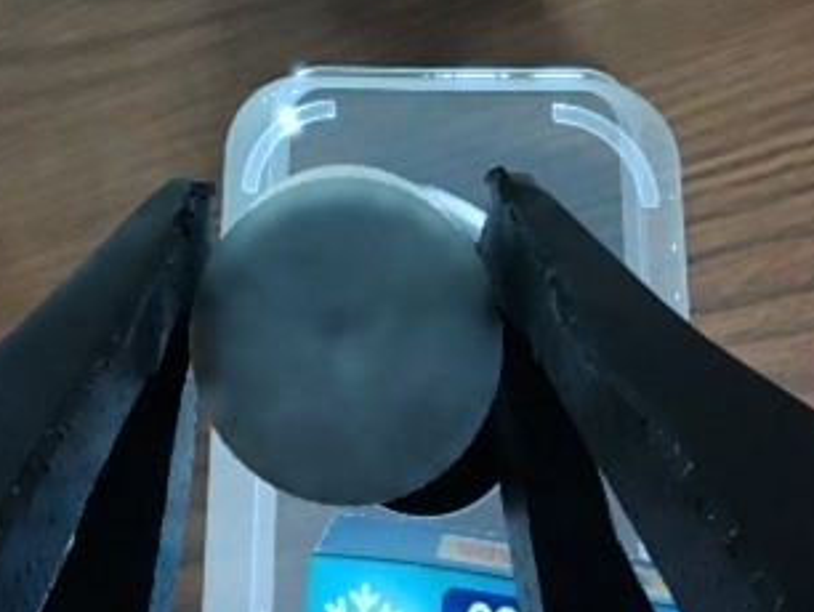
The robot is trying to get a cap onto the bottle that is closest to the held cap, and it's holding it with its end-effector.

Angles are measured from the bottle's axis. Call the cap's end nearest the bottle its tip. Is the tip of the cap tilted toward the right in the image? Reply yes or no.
no
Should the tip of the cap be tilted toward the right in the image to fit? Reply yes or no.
yes
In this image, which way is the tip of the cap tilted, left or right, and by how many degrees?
Left, 8 degrees
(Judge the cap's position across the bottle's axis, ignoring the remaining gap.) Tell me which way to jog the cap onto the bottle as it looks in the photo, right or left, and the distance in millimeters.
Right, 7.1 millimeters
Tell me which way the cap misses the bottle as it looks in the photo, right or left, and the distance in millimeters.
Left, 7.1 millimeters
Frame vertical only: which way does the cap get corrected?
Toward the bottom
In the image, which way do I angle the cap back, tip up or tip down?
Tip down
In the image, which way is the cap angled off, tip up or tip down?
Tip up
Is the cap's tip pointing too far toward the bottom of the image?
No
